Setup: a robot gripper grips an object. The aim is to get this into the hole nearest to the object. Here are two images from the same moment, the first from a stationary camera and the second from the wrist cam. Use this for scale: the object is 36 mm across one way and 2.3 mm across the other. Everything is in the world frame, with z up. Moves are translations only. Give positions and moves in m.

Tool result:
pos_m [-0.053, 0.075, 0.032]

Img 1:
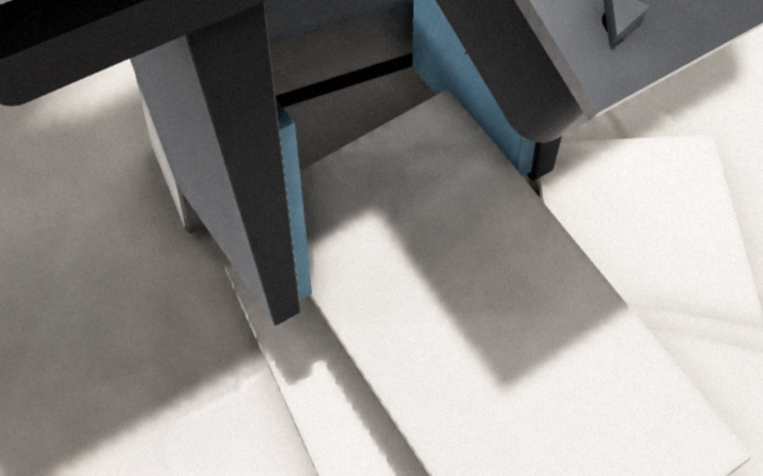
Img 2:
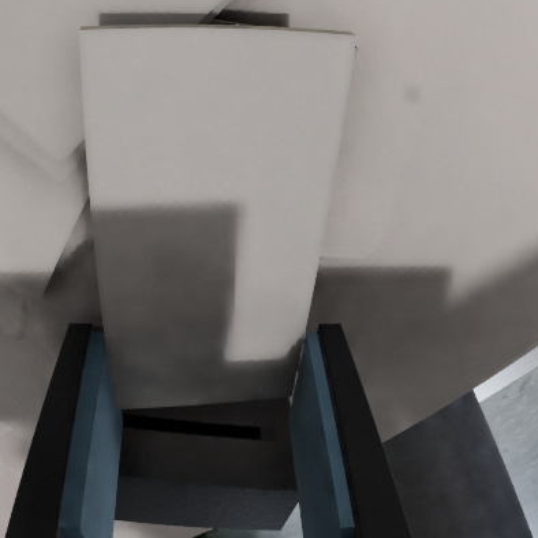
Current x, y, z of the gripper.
[-0.053, 0.075, 0.032]
